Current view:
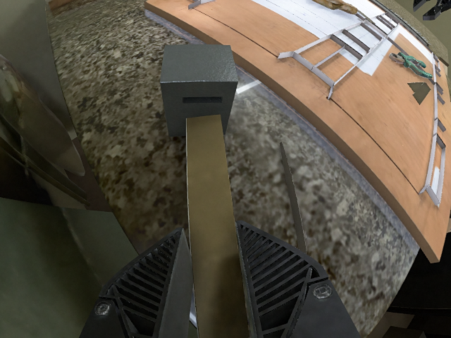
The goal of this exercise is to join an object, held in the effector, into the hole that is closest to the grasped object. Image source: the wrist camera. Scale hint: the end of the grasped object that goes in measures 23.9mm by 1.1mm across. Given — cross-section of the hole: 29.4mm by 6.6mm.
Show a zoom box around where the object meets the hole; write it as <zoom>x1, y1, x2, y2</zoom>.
<zoom>70, 50, 260, 240</zoom>
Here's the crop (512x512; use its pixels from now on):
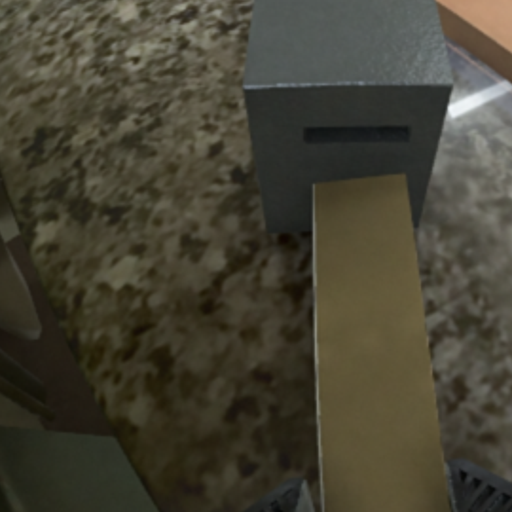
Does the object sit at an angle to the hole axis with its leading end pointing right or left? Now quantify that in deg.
0 degrees
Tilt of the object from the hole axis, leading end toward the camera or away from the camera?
Away
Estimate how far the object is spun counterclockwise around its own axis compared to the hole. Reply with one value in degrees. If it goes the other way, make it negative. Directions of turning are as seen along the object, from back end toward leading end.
8
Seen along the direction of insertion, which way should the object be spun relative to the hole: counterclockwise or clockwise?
It should be spun clockwise.
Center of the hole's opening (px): [357, 134]
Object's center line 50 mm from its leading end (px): [371, 353]
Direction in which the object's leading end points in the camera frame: [-0.11, -0.86, 0.50]
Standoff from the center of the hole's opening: 15.1 mm
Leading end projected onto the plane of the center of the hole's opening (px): [356, 135]
